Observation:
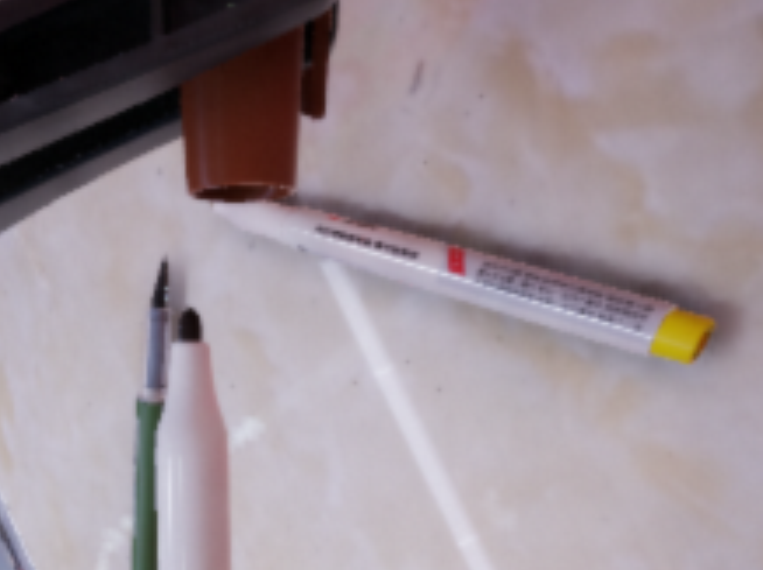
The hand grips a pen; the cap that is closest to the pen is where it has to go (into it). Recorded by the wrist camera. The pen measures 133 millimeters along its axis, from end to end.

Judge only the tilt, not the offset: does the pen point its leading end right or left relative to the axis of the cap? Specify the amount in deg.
1 deg right
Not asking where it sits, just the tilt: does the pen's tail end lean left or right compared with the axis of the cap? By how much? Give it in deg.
1 deg left
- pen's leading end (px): [189, 307]
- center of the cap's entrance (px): [241, 194]
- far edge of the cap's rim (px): [240, 201]
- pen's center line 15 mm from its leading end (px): [192, 451]
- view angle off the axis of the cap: 81 deg
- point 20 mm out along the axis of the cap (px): [244, 402]
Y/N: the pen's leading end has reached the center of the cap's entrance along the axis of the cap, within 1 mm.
no
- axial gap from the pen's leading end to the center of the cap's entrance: 10 mm
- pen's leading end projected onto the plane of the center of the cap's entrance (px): [186, 197]
